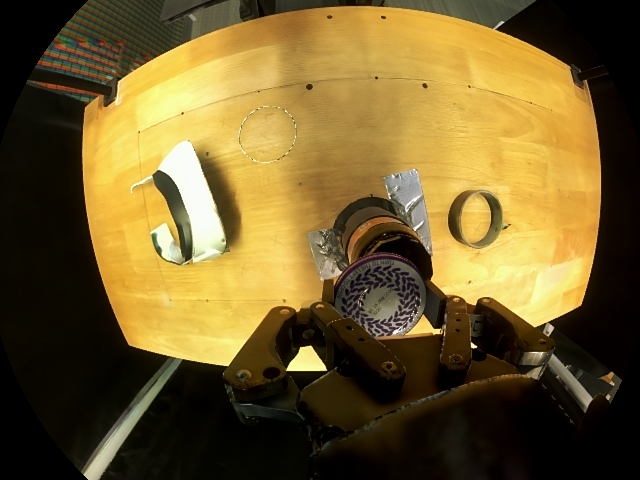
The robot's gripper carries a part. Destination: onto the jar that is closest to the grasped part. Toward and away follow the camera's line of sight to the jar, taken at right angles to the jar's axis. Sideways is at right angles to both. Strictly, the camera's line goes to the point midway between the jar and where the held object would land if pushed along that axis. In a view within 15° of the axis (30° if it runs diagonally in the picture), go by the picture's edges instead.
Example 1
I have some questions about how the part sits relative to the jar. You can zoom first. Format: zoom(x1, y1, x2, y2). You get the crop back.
zoom(230, 180, 460, 410)
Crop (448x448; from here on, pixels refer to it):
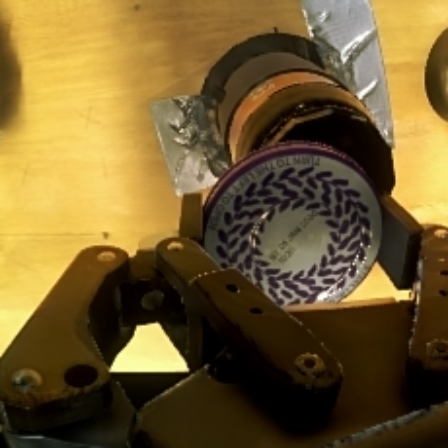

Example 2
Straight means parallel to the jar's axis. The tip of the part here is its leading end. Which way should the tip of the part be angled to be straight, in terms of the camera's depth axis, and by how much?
Toward the camera, 2.7°

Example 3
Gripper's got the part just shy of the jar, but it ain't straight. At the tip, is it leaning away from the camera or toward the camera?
Away
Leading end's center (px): (291, 231)
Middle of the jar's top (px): (328, 186)
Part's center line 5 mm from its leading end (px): (293, 237)
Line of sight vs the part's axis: 27.7 degrees
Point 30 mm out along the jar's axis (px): (350, 219)
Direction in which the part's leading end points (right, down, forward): [0.06, -0.18, 0.98]
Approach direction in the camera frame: [0.06, -0.24, 0.97]
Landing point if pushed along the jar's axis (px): (281, 204)
